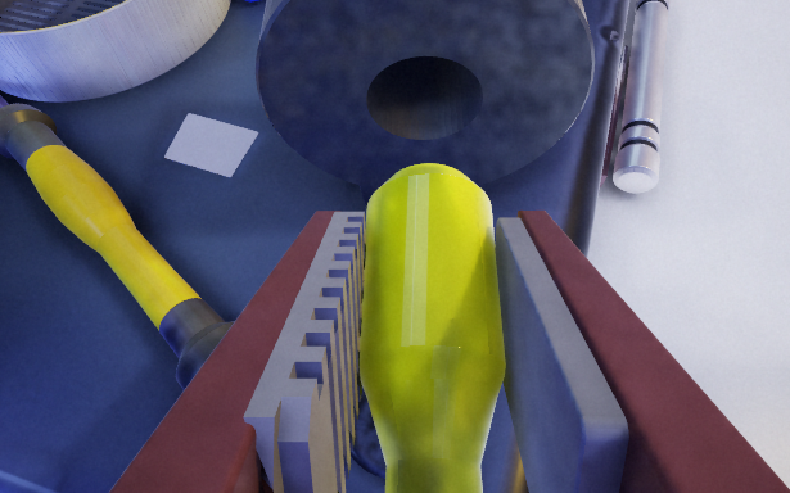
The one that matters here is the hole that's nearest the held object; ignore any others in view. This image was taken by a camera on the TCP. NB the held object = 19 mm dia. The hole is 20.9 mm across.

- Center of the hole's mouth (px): x=424, y=102
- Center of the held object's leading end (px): x=428, y=189
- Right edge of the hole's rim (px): x=482, y=99
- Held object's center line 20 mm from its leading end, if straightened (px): x=432, y=309
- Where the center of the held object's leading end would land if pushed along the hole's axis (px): x=424, y=90
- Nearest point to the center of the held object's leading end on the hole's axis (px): x=428, y=199
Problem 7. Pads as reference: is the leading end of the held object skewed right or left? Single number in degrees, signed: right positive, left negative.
0
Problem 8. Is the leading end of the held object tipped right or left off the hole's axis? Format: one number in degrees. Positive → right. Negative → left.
1
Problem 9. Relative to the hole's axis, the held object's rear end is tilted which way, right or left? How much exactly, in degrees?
1 degree left
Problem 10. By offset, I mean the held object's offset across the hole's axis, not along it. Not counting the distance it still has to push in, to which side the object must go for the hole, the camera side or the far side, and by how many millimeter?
To the far side, 2.8 mm.
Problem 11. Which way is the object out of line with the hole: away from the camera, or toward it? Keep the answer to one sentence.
It is out of line toward the camera.
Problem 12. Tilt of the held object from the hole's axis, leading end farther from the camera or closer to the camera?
Farther
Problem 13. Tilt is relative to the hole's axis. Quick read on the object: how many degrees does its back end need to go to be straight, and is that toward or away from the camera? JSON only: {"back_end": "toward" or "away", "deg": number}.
{"back_end": "away", "deg": 3}
